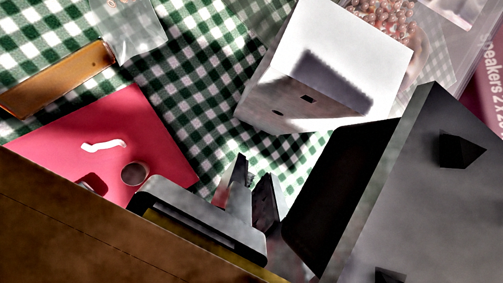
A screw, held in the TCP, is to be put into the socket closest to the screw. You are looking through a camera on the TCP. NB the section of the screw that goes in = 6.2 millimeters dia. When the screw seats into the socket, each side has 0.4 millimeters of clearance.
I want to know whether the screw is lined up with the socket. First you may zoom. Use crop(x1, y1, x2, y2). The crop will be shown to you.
crop(210, 80, 330, 200)
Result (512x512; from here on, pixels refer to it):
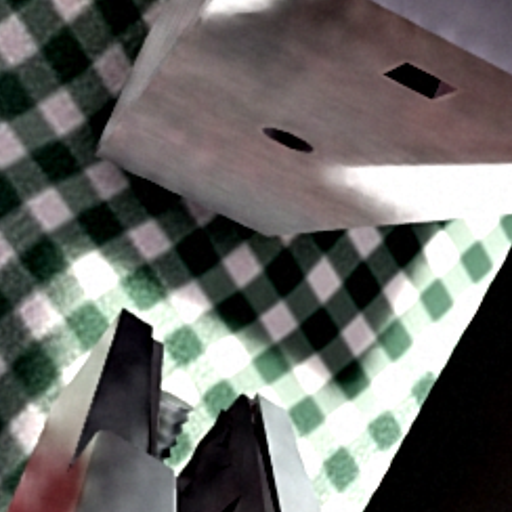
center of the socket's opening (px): [287, 140]
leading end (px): [172, 398]
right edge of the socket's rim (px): [314, 151]
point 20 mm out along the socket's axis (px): [221, 291]
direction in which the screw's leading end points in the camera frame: [0.45, -0.89, -0.06]
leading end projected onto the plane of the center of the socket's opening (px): [284, 143]

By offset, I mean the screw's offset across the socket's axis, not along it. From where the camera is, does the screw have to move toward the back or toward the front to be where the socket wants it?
front

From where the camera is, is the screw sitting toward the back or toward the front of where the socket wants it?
back

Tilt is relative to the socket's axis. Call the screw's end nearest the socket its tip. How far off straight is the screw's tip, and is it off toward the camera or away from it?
7°, toward the camera

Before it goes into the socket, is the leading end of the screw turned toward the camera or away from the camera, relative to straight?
toward

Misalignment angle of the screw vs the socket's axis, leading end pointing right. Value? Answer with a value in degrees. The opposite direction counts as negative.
3
